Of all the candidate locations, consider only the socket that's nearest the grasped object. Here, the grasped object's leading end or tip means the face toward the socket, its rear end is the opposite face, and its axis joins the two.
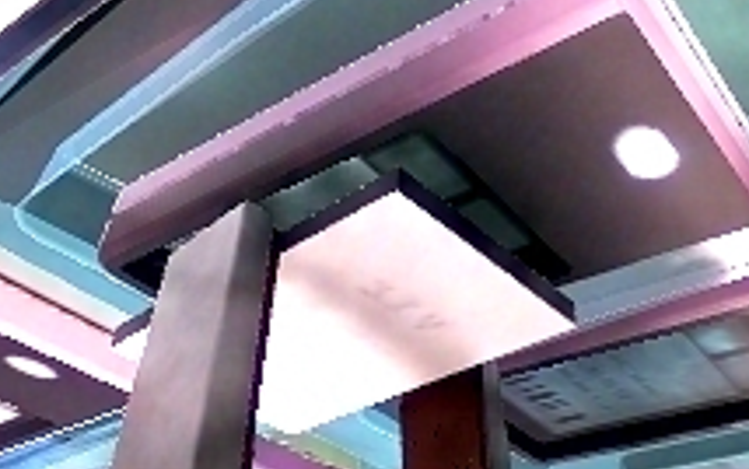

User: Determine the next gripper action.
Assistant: Turn the grasped object 5 deg clockwise, as seen from its rear end. Then slide it straight in.
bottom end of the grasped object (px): (336, 314)
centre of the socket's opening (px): (340, 269)
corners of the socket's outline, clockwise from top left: (114, 267), (425, 121), (578, 272), (284, 367)
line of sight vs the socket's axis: 57 deg
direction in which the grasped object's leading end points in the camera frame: [0.05, -0.73, 0.68]
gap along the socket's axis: 9.0 mm
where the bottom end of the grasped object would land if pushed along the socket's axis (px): (342, 269)
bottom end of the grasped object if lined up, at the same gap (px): (333, 314)
